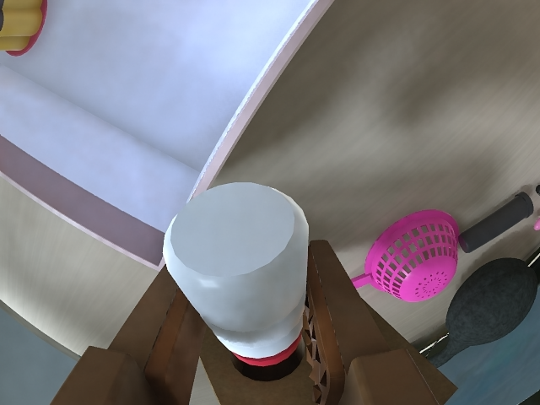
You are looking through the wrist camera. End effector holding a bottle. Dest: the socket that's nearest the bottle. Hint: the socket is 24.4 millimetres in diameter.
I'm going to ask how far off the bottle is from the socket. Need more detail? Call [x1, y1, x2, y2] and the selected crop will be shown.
[100, 75, 430, 405]
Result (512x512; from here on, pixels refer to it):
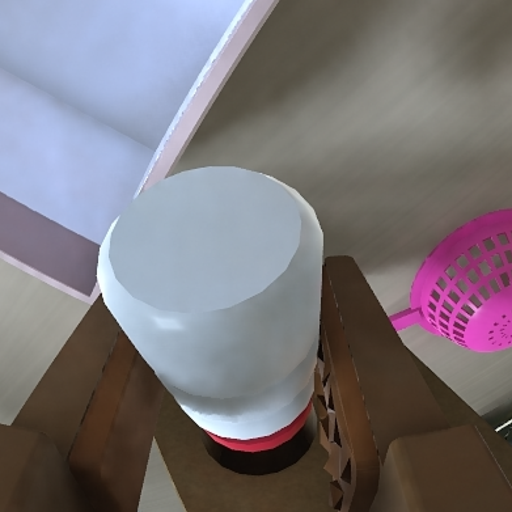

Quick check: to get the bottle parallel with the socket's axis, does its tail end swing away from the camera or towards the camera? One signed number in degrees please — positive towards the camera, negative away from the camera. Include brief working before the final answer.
Leading end at (252, 396)
30 mm back along its center line: (225, 309)
If it were straight, that would be at (228, 271)
The difference has a component of 33.7 px towards the camera
At about 5.59 px/mm, that's 33.7 / 5.59 = 6.0 mm
Its tail end leans asin(6.0 / 30) = 12° that way, so its leading end points away from the camera
Answer: -12

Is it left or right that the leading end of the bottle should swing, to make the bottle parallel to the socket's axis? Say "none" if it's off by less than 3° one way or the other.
none

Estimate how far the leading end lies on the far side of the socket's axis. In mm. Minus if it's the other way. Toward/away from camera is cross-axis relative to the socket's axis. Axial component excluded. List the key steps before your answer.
Leading end at (252, 396), socket at (257, 422)
Gap along the axis ≈ 15.8 mm
Pushed straight in, it lands at (261, 435)
Its miss has a component of 12.6 px towards the camera
Scale that way ≈ 4.1 px/mm
Offset = 12.6 / 4.1 = 3.1 mm
Answer: -3.1
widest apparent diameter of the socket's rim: 118 px
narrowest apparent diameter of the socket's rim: 99 px
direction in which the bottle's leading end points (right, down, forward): [0.09, 0.73, 0.68]
